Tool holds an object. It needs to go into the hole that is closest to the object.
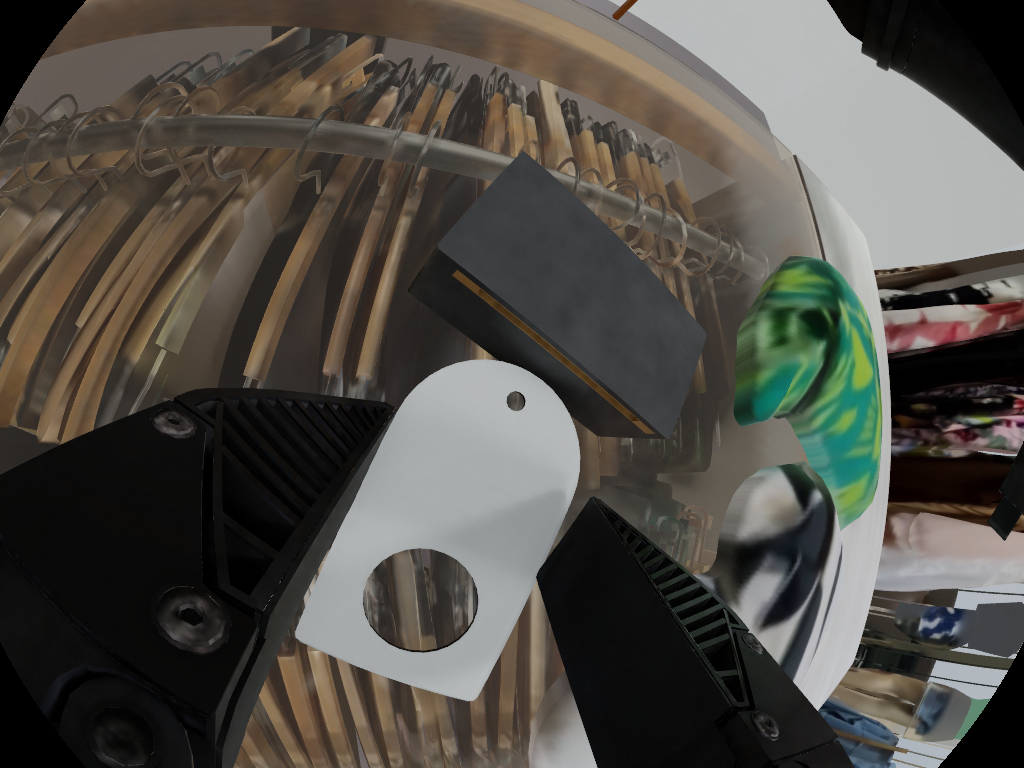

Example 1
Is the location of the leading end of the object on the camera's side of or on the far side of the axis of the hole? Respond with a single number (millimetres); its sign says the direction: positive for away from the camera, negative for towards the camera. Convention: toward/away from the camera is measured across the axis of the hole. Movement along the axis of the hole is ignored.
13.7
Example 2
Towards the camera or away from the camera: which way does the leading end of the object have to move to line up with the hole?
Towards
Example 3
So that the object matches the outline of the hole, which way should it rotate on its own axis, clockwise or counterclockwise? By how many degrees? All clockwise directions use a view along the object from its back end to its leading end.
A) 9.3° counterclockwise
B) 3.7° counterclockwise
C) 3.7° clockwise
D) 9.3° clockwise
D
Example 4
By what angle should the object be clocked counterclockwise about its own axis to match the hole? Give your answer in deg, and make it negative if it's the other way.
-9.3
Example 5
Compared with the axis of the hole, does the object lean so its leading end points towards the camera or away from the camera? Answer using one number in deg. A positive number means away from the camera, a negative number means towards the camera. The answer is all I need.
-0.6
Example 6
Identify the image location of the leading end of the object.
(528, 372)
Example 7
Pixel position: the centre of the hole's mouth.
(566, 362)
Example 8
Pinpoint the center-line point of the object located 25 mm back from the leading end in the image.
(488, 459)
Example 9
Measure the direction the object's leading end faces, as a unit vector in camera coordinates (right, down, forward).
[0.41, -0.86, 0.30]
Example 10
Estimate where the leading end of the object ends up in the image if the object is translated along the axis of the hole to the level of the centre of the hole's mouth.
(531, 367)
